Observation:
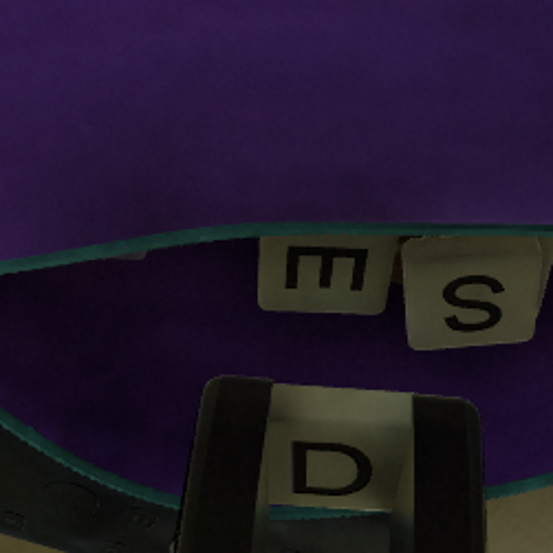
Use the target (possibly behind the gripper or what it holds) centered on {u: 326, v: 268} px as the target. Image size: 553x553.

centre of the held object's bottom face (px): (335,435)
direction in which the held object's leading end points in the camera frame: [0.04, -0.82, 0.57]
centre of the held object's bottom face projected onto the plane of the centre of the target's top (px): (327,260)
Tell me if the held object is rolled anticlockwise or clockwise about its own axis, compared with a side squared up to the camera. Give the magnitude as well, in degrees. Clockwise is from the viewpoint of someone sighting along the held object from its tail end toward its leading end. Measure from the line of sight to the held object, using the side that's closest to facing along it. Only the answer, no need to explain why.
clockwise, 1 degree
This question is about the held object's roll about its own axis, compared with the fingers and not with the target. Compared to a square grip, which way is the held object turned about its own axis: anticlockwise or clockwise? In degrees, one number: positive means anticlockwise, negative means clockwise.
+1
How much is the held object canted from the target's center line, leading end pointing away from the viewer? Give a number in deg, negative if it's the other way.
-2
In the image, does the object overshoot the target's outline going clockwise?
No.
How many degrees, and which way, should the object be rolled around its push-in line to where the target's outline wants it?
2° clockwise.
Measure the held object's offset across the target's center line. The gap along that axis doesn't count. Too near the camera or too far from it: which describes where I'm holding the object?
Too near the camera.
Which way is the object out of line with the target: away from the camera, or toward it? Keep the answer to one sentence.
It is out of line toward the camera.
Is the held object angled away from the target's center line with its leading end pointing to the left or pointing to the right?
right
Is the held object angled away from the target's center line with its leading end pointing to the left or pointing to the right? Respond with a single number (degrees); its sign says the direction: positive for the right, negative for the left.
+5
